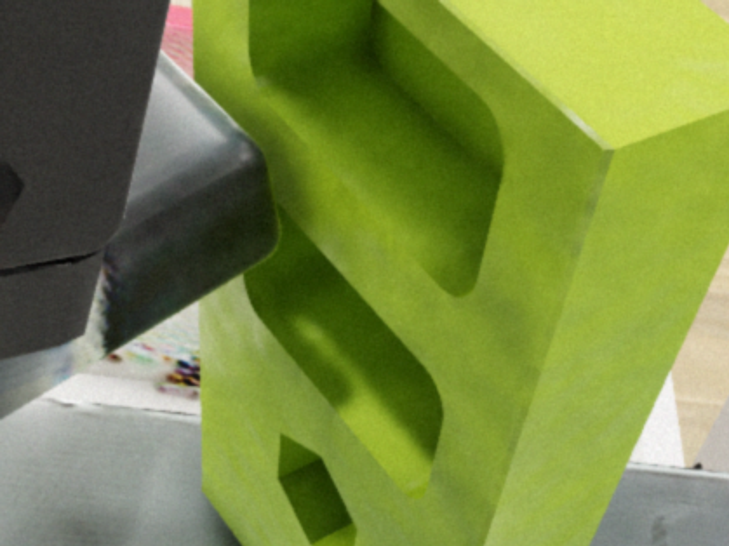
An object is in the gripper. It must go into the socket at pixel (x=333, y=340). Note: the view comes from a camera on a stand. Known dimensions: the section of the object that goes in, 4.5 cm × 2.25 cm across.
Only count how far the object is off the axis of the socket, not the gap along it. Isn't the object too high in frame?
Yes
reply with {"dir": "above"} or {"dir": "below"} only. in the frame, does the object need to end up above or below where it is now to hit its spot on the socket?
{"dir": "below"}
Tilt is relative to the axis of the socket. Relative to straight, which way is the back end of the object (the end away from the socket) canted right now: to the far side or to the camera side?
Far side
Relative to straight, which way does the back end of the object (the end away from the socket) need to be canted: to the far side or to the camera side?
Camera side
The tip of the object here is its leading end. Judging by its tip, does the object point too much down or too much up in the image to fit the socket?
up
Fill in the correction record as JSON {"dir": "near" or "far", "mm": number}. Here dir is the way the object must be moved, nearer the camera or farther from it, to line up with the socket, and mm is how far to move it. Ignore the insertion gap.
{"dir": "near", "mm": 9.9}
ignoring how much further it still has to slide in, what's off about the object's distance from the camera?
it's too far
